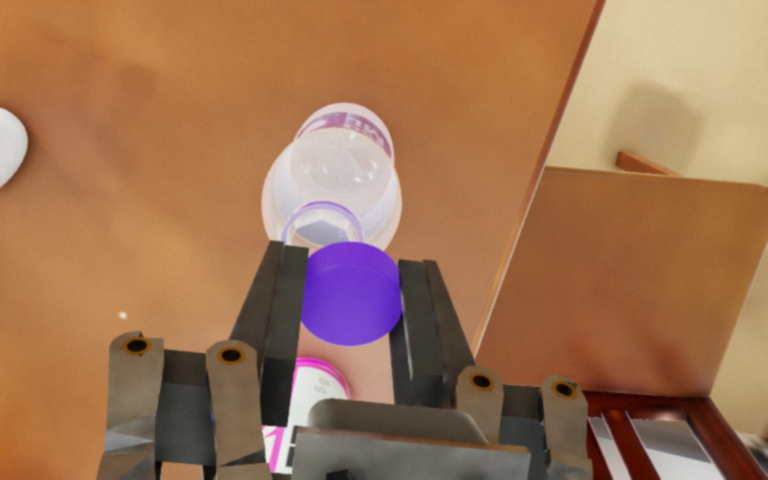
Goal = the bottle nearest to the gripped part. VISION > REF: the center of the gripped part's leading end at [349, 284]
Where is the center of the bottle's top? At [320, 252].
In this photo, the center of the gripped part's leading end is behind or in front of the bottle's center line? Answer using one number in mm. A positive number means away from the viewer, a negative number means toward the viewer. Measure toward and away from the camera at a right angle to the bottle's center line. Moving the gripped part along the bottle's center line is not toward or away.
-3

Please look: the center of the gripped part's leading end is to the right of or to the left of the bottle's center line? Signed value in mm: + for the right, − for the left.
12

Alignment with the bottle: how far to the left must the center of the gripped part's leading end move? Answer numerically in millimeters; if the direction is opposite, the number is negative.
12

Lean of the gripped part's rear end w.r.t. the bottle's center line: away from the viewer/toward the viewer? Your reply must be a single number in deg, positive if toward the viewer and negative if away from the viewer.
-15

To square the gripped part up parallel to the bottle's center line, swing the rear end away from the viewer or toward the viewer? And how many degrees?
Toward, 15°
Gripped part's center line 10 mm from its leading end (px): [349, 304]
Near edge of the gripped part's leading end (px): [358, 241]
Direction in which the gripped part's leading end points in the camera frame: [-0.03, -0.54, 0.84]
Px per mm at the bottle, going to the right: 2.8
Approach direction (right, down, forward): [-0.02, -0.31, 0.95]
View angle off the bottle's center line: 19°
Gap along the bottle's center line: 34 mm
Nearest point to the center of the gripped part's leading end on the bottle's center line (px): [312, 287]
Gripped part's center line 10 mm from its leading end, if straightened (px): [348, 297]
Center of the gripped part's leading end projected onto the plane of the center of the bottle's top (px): [353, 249]
